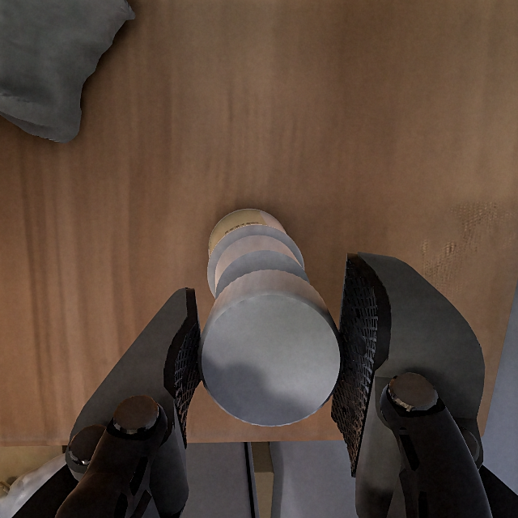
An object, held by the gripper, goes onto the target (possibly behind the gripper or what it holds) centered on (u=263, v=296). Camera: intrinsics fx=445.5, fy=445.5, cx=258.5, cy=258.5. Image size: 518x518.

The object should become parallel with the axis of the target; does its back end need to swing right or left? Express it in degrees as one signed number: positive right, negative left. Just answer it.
5
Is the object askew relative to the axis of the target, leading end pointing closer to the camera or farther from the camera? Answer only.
farther
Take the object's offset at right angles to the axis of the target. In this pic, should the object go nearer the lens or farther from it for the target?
Nearer
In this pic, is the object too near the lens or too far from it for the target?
Too far
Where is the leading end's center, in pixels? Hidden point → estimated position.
(269, 329)
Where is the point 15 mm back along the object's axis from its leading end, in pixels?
(270, 348)
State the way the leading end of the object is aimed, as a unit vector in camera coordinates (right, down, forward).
[0.01, -0.18, 0.98]
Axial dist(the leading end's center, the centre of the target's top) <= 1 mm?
no
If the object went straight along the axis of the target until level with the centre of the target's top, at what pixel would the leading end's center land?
(263, 308)
